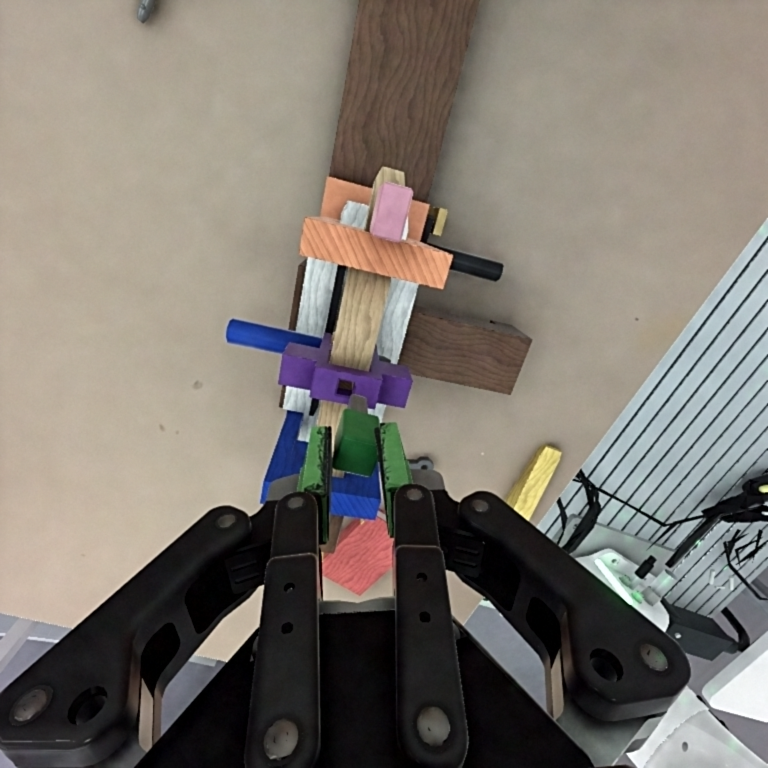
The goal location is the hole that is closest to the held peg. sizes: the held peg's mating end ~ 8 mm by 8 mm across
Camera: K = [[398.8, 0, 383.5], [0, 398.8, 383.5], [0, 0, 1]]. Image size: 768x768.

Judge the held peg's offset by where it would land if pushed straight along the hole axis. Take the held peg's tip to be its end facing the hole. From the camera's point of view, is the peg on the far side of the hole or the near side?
The near side

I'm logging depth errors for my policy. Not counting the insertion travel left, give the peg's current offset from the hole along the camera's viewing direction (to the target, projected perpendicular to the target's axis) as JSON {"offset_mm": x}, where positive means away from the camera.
{"offset_mm": -1.8}

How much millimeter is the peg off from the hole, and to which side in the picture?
5.8 mm to the right

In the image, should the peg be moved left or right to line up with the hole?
Left

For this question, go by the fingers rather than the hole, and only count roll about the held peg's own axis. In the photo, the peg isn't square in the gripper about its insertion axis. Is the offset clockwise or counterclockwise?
Clockwise

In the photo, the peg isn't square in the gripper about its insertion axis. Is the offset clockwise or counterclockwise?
Clockwise

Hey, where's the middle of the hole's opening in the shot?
(345, 388)

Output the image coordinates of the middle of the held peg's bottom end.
(356, 399)

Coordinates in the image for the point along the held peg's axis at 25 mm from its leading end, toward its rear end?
(357, 423)

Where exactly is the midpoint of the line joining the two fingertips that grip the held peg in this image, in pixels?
(354, 444)

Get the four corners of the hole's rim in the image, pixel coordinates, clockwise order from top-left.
(338, 379), (356, 382), (352, 398), (335, 395)

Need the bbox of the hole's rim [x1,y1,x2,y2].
[335, 379, 356, 398]

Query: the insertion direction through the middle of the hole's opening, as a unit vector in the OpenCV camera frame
[-0.06, -0.39, 0.92]

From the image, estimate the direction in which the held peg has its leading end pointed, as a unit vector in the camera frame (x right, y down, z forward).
[-0.07, -0.38, 0.92]

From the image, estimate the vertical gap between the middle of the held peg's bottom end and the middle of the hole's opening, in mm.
16.9

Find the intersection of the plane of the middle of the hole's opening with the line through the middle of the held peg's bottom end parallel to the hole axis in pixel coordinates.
(356, 385)

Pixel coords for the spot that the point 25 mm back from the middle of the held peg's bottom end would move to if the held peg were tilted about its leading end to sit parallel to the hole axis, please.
(356, 424)

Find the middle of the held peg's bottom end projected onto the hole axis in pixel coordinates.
(344, 402)
